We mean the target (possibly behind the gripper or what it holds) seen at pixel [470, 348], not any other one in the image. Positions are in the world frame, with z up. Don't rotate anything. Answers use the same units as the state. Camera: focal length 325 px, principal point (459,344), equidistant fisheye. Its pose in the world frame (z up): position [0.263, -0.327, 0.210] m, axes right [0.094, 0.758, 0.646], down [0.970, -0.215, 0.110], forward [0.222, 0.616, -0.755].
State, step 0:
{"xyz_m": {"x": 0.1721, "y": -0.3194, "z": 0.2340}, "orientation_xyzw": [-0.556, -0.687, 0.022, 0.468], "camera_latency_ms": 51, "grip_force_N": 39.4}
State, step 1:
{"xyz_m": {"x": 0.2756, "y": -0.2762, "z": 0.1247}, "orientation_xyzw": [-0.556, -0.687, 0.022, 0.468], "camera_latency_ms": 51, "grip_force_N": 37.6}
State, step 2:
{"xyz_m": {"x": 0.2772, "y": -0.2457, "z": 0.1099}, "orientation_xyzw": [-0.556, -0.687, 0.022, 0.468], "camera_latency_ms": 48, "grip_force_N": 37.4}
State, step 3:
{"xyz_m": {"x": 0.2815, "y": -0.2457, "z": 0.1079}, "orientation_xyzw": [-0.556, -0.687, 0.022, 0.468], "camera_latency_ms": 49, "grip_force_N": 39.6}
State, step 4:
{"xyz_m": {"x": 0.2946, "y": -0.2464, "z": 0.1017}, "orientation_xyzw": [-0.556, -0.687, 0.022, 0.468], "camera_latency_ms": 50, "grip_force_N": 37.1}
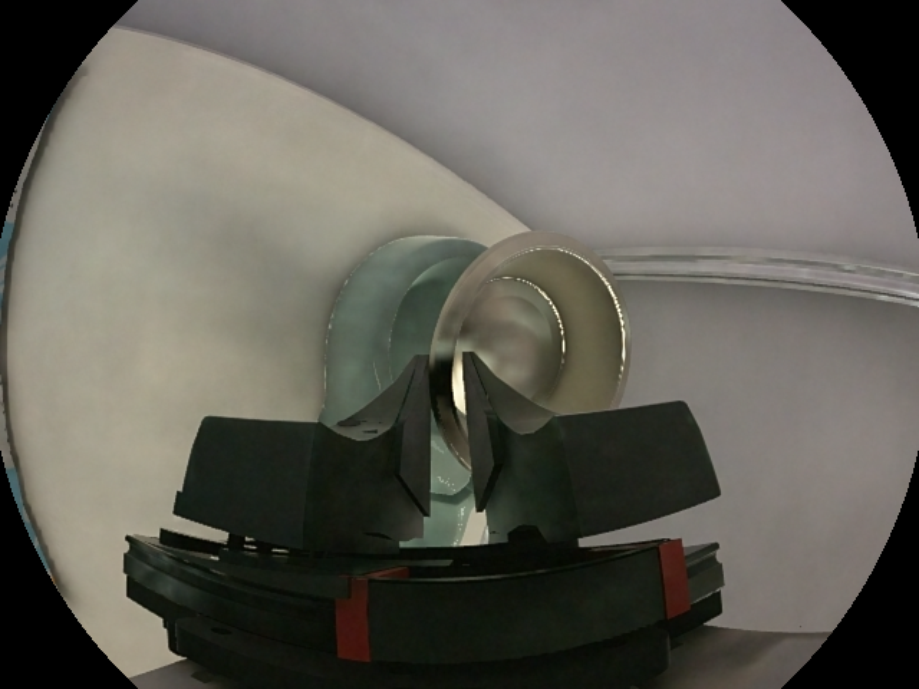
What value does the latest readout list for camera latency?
50 ms
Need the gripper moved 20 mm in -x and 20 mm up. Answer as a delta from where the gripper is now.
{"x": -0.0200, "y": 0.0000, "z": 0.0200}
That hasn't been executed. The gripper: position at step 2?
{"x": 0.2772, "y": -0.2457, "z": 0.1099}
